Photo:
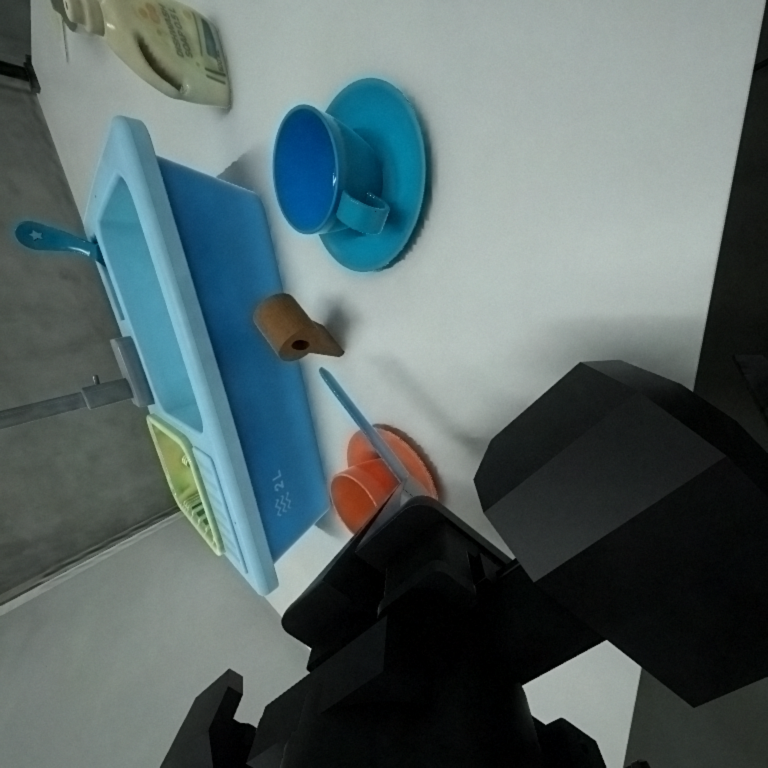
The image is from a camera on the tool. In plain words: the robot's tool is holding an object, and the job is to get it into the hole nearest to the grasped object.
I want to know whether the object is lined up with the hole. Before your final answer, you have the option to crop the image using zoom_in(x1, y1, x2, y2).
zoom_in(270, 300, 420, 450)
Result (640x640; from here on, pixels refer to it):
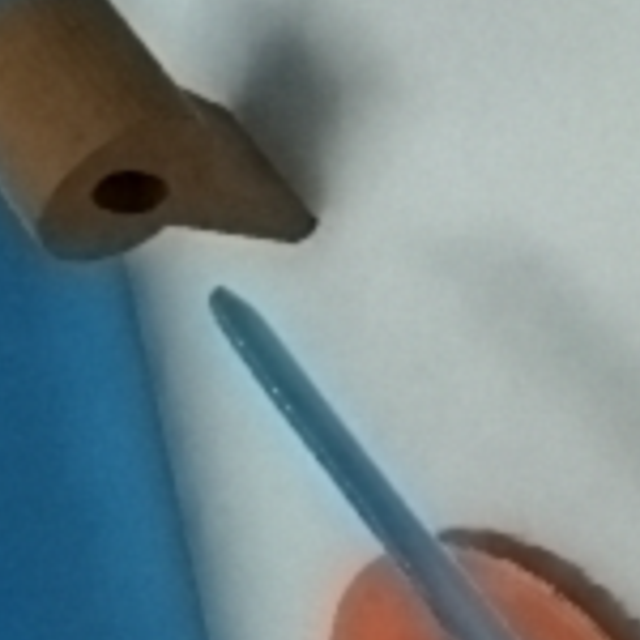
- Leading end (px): x=219, y=291
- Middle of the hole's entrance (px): x=131, y=192
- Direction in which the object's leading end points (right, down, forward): [-0.60, -0.72, 0.35]
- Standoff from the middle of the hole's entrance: 26 mm
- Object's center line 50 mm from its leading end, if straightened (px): x=422, y=558
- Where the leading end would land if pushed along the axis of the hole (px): x=123, y=164

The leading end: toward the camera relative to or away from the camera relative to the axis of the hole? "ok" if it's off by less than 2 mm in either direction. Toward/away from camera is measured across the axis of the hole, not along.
Toward

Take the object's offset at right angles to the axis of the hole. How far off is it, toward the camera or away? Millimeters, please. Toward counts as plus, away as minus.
+8 mm

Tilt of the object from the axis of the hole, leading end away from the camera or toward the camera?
Away

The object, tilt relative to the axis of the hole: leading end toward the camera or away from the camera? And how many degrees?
Away, 5°
